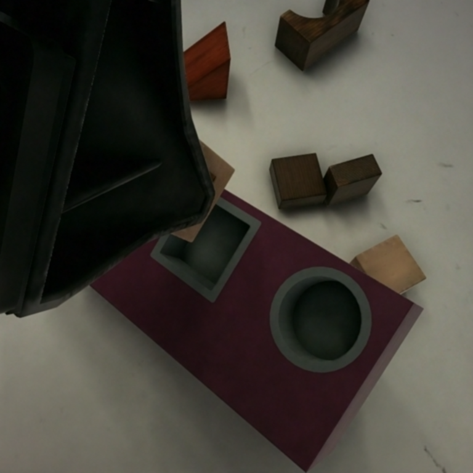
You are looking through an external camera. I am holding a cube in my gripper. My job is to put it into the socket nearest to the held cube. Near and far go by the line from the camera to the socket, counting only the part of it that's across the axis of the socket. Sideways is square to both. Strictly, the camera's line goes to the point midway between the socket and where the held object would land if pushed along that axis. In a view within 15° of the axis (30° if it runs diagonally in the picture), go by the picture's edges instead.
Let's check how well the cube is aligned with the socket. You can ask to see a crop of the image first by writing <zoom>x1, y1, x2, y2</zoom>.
<zoom>120, 70, 390, 340</zoom>
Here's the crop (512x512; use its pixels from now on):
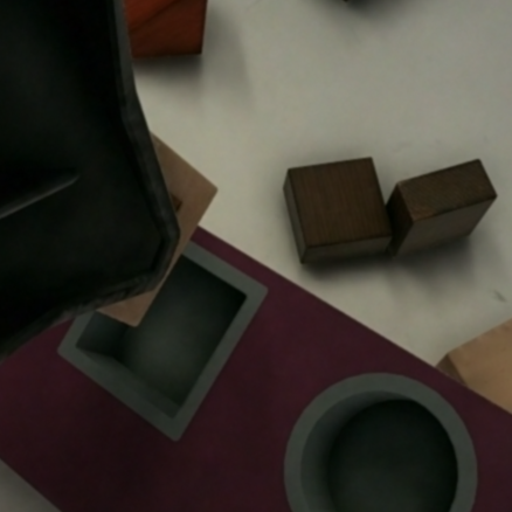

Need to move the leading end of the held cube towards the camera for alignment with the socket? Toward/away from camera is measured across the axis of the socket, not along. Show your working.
Leading end at (120, 224), socket at (157, 322)
Gap along the axis ≈ 29.6 mm
Pushed straight in, it lands at (190, 260)
Its miss has a component of 5.7 px towards the camera
Scale that way ≈ 3.92 px/mm
Offset = 5.7 / 3.92 = 1.5 mm
So: no

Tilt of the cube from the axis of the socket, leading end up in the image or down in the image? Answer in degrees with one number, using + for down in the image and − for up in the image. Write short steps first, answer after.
Leading end at (120, 224)
10 mm back along its center line: (93, 207)
If it were straight, that would be at (92, 209)
The difference has a component of 2.4 px up in the image
At about 5.48 px/mm, that's 2.4 / 5.48 = 0.4 mm
Its back end leans asin(0.4 / 10) = 2° that way, so its leading end points down in the image
So: 2

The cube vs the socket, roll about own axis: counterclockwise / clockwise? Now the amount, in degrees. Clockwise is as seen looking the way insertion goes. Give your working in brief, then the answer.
Across its leading end, its midline runs from (80, 291) to (160, 157)
Matched to the socket, that would run from (79, 290) to (162, 157)
So it's rolled about 1° counterclockwise
So: counterclockwise, 1°
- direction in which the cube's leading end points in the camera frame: [0.40, 0.22, 0.89]
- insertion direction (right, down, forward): [0.42, 0.18, 0.89]
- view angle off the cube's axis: 35°
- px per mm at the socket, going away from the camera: 3.9
